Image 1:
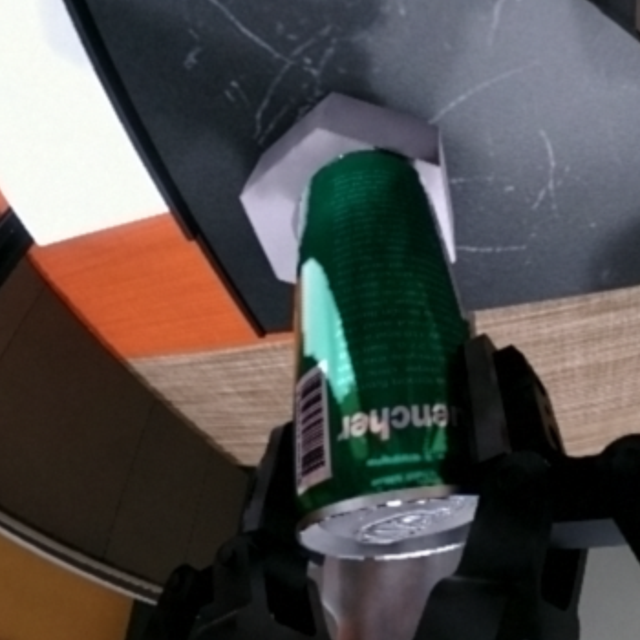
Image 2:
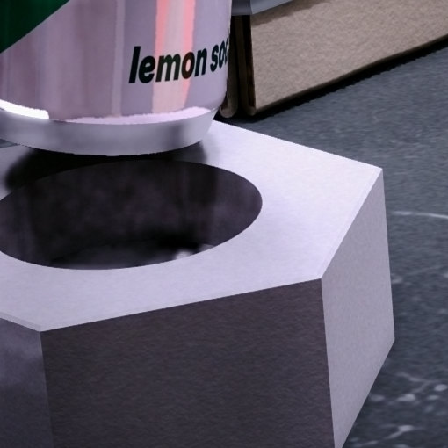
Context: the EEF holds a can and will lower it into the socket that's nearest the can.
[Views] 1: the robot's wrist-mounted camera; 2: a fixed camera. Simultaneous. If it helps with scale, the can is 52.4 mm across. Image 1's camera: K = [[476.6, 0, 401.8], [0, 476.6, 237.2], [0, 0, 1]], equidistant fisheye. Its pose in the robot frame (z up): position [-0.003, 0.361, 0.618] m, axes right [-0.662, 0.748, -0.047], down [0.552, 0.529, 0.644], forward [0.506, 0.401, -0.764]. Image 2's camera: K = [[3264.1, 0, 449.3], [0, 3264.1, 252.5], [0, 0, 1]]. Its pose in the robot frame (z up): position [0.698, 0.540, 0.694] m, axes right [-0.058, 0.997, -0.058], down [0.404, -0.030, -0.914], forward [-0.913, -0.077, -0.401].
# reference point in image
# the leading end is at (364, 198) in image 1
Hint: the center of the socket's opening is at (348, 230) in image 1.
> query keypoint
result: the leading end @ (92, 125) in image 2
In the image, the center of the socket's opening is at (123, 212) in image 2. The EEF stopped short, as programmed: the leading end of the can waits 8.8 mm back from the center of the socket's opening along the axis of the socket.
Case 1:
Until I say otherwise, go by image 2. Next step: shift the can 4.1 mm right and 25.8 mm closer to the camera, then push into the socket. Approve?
No. Swing the can's tail end 9° left and 5° closer to the camera, pivoting on its leading end. Then make that move, and slide it straight in.
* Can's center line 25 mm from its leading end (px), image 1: (369, 236)
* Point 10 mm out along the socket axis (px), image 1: (345, 244)
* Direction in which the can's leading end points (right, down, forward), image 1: [-0.13, -0.64, 0.76]
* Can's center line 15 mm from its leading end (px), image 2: (95, 52)
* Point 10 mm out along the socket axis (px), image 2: (118, 165)
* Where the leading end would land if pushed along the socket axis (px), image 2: (96, 166)
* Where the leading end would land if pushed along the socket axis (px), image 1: (367, 186)
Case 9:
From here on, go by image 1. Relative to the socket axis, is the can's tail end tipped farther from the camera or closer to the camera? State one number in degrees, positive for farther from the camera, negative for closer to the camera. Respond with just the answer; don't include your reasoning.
-3
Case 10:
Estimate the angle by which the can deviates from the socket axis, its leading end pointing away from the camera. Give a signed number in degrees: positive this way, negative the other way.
3
